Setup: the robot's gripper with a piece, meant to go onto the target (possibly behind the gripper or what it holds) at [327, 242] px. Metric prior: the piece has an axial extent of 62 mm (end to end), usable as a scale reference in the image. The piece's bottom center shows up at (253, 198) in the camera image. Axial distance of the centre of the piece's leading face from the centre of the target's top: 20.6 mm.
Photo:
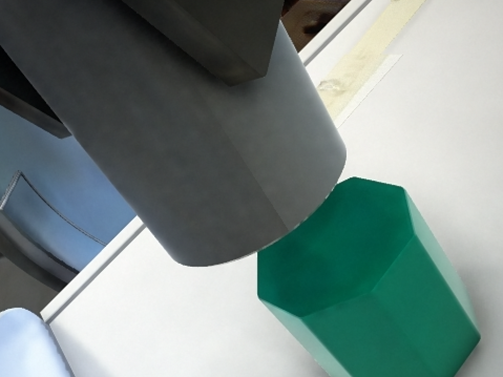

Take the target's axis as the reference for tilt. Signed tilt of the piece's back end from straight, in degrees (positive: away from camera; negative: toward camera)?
+6.8°
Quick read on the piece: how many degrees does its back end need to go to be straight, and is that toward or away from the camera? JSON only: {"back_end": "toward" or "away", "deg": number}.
{"back_end": "toward", "deg": 6.8}
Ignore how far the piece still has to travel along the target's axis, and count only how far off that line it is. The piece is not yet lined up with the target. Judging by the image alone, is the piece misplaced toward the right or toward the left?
Toward the left
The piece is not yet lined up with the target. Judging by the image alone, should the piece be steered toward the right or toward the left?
Toward the right
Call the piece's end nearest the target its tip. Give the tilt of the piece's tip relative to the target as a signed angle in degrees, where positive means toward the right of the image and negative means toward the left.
-5.1°
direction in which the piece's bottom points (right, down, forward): [0.54, 0.70, 0.47]
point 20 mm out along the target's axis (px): (282, 182)
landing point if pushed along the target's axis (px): (302, 257)
